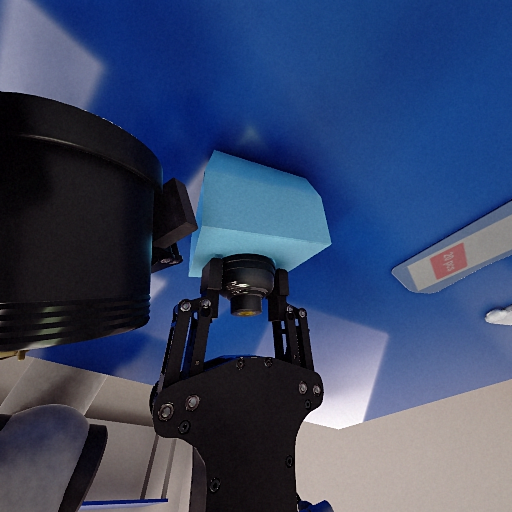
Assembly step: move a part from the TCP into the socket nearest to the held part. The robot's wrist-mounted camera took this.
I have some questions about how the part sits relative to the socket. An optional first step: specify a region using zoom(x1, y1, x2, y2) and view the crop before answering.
zoom(180, 200, 310, 330)
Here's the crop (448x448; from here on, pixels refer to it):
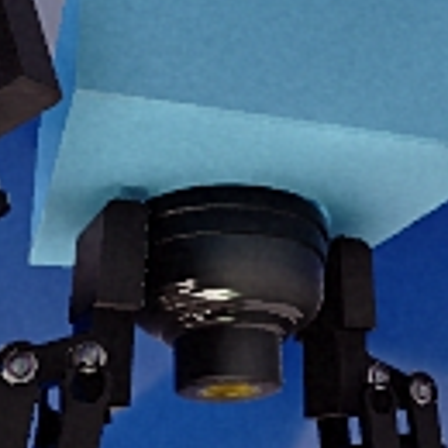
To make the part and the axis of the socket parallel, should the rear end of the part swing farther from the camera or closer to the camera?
Farther
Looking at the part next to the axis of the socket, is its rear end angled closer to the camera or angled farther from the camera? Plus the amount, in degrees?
5° closer
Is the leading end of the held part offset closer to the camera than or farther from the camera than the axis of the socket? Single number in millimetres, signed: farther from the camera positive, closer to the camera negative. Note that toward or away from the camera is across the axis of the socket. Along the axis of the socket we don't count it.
-3
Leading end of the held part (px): (223, 231)
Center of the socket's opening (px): (222, 228)
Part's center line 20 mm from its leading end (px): (226, 330)
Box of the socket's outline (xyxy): [113, 185, 328, 261]
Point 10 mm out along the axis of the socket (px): (224, 276)
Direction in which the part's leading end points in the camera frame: [-0.06, -0.88, 0.46]
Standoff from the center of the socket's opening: 2 mm
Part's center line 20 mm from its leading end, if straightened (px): (227, 332)
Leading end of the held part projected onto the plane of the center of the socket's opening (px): (223, 223)
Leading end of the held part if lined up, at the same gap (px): (222, 236)
